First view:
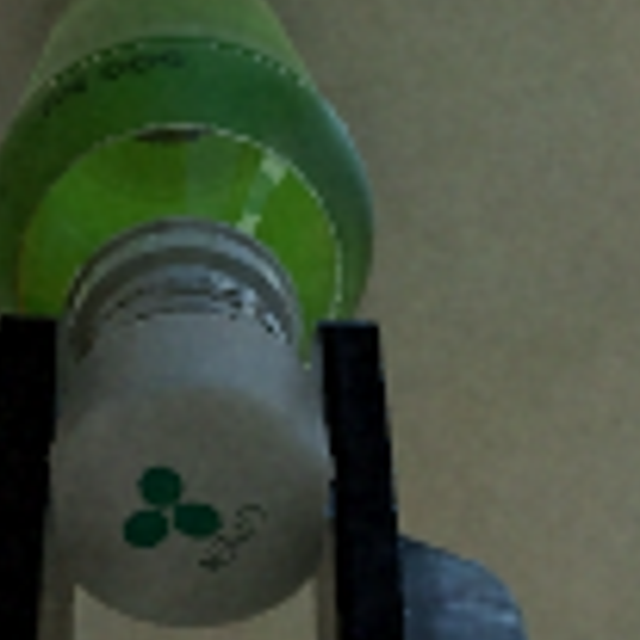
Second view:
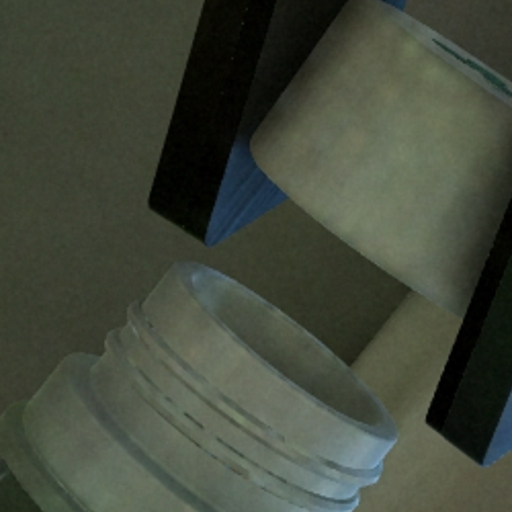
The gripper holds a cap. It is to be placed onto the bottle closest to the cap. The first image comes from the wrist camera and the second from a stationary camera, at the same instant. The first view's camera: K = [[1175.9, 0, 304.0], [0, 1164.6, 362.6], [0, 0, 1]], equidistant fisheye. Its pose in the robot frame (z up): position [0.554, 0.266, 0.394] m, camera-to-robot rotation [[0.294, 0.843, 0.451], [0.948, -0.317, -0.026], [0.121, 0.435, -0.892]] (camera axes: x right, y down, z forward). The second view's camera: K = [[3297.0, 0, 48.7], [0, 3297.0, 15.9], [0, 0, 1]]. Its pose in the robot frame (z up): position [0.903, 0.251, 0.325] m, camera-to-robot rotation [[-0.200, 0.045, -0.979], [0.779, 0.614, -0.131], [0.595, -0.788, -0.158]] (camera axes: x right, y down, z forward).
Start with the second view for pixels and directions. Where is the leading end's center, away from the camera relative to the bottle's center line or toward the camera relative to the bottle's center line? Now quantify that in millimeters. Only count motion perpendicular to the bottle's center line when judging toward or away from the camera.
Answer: away, 2.0 mm

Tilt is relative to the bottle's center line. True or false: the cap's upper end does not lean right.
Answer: true

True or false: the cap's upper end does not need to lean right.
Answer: false

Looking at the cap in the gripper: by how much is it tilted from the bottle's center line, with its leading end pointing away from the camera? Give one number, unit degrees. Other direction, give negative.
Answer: -1
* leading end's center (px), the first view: (192, 432)
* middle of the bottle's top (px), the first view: (186, 399)
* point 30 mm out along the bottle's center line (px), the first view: (196, 539)
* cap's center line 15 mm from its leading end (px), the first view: (189, 504)
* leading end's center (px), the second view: (383, 245)
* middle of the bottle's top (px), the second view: (287, 347)
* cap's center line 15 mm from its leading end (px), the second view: (481, 105)
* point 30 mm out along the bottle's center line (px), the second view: (498, 80)
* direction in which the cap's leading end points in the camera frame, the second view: [-0.56, 0.82, 0.13]
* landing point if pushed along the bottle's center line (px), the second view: (299, 351)
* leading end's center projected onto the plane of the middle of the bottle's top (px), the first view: (188, 382)

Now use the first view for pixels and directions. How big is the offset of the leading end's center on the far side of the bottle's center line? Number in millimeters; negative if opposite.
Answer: -2.2

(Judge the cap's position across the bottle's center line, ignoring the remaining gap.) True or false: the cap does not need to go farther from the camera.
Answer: False

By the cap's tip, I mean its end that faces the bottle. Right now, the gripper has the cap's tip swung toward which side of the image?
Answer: Right

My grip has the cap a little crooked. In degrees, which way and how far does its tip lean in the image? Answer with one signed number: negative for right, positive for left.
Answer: -3°
